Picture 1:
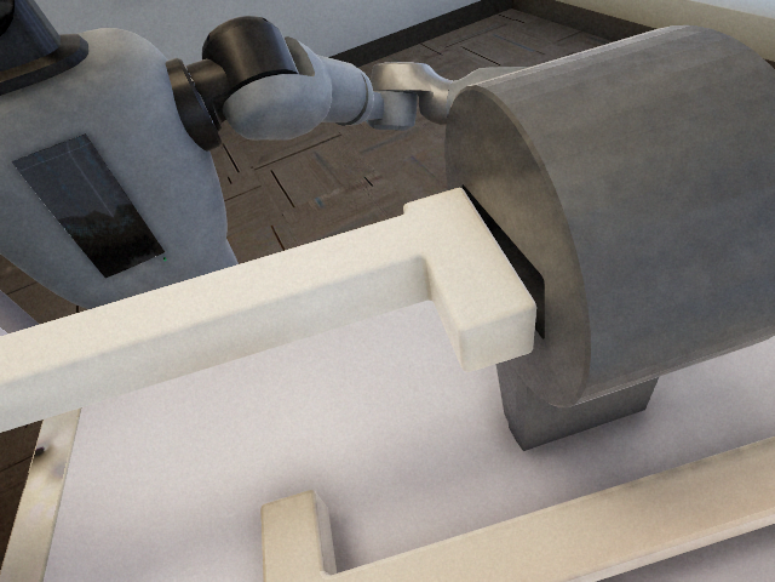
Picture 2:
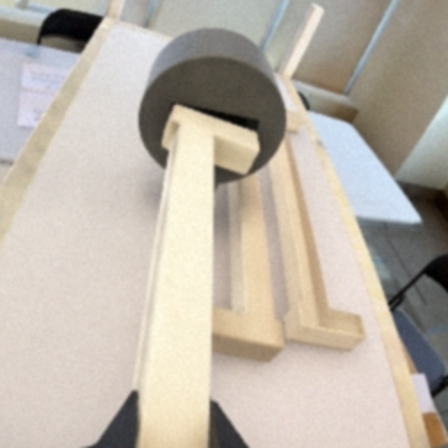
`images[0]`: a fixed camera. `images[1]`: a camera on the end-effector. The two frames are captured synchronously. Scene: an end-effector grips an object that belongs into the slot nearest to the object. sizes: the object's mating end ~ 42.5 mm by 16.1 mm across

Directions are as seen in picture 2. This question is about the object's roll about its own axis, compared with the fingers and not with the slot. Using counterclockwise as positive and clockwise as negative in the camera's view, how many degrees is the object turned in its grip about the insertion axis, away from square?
-10.8°
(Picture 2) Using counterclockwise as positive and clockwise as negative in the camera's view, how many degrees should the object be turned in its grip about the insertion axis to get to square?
+10.8°
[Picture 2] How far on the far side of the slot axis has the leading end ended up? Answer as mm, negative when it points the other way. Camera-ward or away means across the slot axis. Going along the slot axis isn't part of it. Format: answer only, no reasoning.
2.3
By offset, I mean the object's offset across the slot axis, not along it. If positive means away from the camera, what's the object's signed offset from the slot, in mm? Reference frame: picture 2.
+2.3 mm
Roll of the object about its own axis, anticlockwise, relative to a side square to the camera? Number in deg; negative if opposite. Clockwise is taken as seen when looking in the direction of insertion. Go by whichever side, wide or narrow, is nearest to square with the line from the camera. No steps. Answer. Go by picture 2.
-20.7
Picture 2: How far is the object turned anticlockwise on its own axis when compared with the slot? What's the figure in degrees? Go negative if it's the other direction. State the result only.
-8.3
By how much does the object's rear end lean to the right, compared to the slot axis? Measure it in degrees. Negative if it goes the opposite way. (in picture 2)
-1.0
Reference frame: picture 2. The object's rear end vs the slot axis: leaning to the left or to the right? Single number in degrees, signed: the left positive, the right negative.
1.0
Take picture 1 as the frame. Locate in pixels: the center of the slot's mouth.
(498, 253)
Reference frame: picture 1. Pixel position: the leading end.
(495, 262)
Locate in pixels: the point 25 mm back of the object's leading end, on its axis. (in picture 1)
(392, 293)
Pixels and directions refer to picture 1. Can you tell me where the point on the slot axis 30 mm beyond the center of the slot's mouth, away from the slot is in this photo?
(372, 293)
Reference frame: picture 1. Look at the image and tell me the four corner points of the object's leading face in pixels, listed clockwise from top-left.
(462, 184), (540, 305), (535, 353), (465, 232)
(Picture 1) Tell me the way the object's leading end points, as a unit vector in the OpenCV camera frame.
[0.96, -0.29, 0.03]
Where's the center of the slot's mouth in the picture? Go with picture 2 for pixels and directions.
(212, 125)
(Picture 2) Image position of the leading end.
(210, 130)
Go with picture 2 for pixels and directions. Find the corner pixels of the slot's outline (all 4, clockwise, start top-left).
(171, 102), (260, 120), (250, 148), (165, 131)
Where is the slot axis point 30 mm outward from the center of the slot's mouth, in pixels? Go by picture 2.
(213, 162)
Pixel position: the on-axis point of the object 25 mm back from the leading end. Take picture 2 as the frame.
(210, 160)
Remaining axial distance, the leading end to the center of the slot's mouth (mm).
0.7 mm
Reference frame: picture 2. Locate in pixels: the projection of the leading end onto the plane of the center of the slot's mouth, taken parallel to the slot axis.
(210, 130)
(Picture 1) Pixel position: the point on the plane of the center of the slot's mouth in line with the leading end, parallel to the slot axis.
(498, 261)
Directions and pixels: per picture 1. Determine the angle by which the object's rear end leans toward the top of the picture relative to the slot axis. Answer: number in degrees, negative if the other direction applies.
0.6
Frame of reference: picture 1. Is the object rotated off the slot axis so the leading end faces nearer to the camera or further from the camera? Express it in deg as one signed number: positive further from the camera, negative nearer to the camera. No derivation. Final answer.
-0.9
